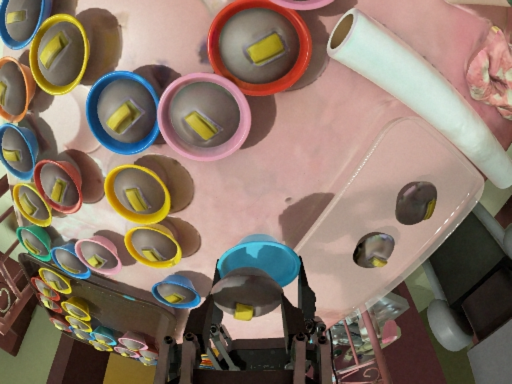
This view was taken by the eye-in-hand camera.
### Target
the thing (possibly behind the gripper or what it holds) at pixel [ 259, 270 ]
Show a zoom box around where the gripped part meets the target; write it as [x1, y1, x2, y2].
[170, 180, 360, 370]
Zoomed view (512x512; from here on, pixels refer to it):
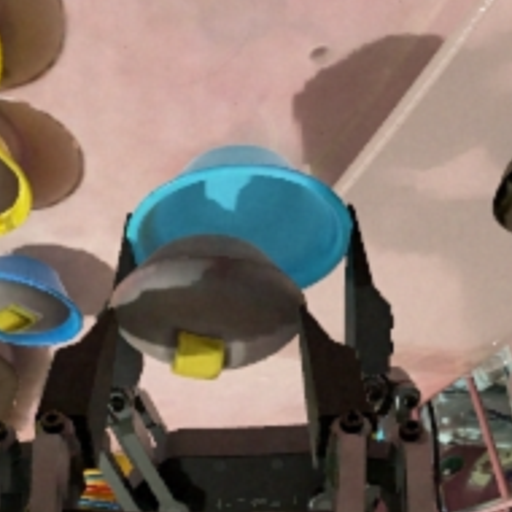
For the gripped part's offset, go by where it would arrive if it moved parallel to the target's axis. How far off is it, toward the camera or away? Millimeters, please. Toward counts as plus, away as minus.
-4.0 mm
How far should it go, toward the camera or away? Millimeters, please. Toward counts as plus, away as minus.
+4.0 mm
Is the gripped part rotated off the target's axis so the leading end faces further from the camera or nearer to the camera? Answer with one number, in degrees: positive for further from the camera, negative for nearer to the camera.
+1
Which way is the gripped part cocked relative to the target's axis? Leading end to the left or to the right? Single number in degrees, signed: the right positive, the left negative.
+1
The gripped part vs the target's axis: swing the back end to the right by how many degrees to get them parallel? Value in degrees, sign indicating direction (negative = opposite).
+1
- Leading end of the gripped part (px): (210, 269)
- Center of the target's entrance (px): (241, 244)
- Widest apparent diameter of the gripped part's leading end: 125 px
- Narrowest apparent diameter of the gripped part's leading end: 73 px
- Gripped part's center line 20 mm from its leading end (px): (209, 320)
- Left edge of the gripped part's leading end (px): (146, 269)
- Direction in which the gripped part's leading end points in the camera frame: [-0.01, -0.55, 0.83]
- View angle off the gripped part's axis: 54°
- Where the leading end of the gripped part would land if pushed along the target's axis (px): (210, 252)
